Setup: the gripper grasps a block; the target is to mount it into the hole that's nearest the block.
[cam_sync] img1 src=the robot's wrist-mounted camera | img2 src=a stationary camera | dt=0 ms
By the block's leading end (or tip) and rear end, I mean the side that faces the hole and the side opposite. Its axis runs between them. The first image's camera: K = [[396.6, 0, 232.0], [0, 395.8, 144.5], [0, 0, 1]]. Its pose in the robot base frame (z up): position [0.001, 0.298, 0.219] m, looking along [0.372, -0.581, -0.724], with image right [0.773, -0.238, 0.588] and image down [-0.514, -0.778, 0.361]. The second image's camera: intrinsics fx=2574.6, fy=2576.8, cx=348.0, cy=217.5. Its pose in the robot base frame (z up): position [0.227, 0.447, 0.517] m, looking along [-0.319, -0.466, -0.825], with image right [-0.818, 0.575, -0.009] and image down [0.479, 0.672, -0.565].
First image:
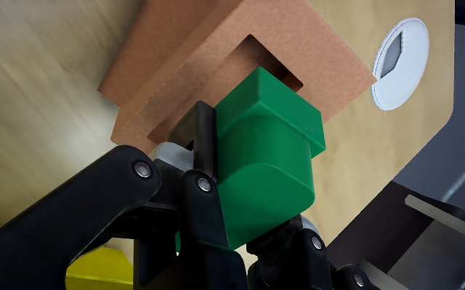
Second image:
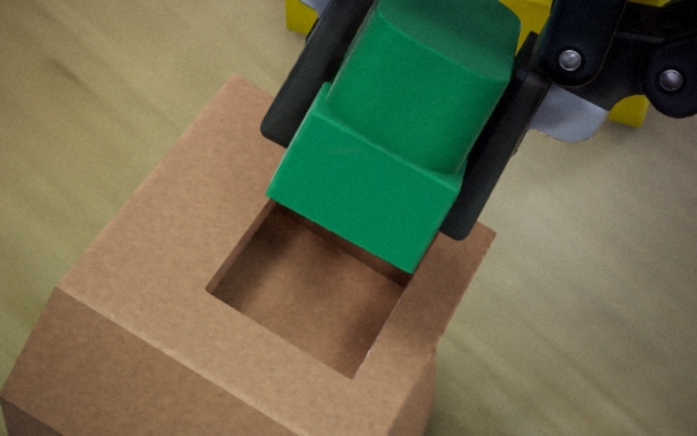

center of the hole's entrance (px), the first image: [223, 111]
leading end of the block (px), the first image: [234, 136]
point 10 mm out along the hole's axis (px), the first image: [224, 124]
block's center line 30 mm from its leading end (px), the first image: [229, 197]
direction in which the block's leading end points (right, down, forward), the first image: [0.06, -0.71, 0.70]
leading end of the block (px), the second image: [356, 185]
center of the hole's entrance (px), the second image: [328, 258]
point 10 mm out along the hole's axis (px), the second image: [350, 221]
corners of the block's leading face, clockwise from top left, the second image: [307, 104], [438, 176], [411, 275], [263, 195]
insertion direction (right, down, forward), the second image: [-0.43, 0.73, 0.52]
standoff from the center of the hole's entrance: 19.4 mm
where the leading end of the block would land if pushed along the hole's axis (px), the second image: [314, 257]
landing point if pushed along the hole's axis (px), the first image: [231, 111]

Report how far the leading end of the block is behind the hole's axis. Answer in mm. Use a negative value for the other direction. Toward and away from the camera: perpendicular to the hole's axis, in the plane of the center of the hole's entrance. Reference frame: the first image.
0.5

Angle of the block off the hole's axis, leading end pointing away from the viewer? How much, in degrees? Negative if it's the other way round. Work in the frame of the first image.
-9

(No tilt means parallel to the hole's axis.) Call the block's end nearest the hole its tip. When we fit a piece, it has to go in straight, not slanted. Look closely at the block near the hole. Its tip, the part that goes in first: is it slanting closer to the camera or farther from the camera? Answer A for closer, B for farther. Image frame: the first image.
A

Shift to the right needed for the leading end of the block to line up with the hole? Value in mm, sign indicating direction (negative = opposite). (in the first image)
-3.4

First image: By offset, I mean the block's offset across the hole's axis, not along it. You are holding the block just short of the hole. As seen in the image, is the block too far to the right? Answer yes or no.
Yes

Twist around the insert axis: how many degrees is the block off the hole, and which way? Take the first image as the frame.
5°, counterclockwise

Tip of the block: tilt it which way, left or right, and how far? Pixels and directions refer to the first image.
9° to the left

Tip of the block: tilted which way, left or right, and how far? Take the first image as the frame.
9° to the right

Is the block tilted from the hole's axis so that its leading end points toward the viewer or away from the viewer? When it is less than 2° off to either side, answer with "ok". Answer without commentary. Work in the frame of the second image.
toward
